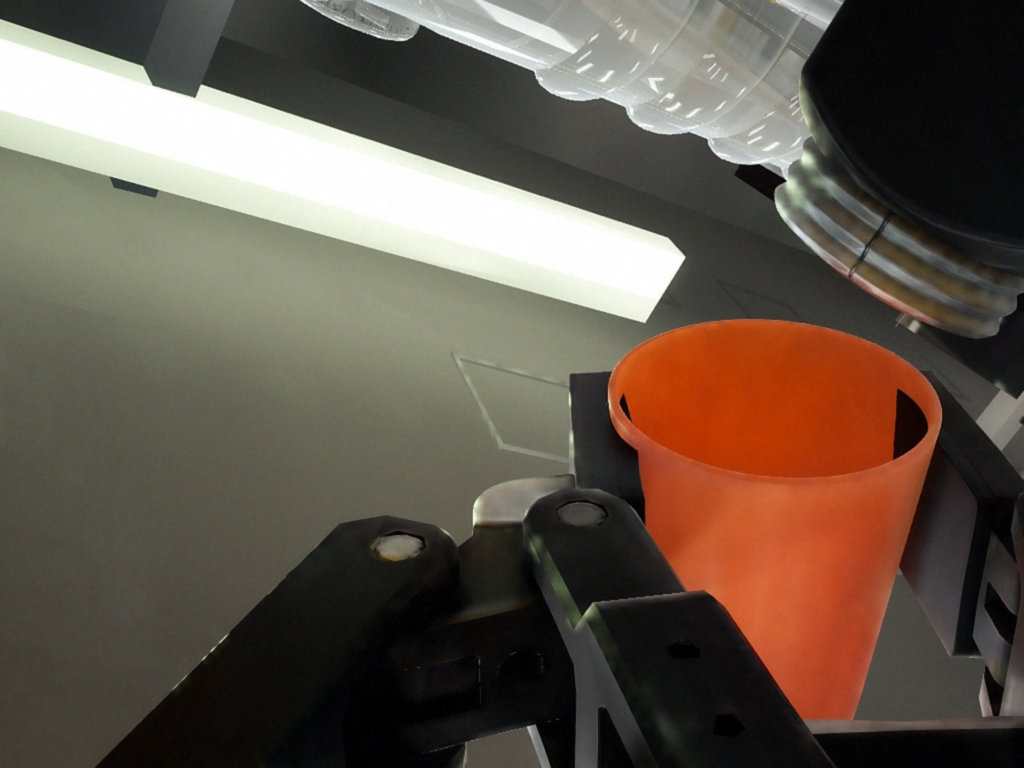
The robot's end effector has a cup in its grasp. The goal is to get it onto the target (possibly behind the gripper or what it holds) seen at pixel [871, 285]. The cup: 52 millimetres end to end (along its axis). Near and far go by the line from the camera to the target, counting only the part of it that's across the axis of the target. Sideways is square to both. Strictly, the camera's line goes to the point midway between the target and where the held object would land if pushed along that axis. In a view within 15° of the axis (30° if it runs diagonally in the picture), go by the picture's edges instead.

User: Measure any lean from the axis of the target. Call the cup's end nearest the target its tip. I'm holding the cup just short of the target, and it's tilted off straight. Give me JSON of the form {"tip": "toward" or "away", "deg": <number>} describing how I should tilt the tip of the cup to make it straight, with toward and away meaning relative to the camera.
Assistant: {"tip": "away", "deg": 14.2}
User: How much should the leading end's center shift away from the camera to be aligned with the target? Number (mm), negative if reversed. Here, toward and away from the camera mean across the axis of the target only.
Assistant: 3.8
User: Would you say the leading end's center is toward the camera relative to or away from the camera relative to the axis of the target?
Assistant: toward
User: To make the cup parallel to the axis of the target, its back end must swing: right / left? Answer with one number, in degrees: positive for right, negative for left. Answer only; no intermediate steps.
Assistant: -25.2
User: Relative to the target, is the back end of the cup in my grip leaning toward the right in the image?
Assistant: Yes
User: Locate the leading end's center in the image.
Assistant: [772, 387]
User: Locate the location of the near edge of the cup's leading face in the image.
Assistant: [733, 472]
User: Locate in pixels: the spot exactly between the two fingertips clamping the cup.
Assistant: [742, 431]
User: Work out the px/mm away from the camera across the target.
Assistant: 1.7
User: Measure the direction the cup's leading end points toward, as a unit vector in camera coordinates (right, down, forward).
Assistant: [-0.03, -0.88, -0.48]
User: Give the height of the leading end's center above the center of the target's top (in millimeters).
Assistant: 16.4
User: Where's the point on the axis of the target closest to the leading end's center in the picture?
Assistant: [796, 392]
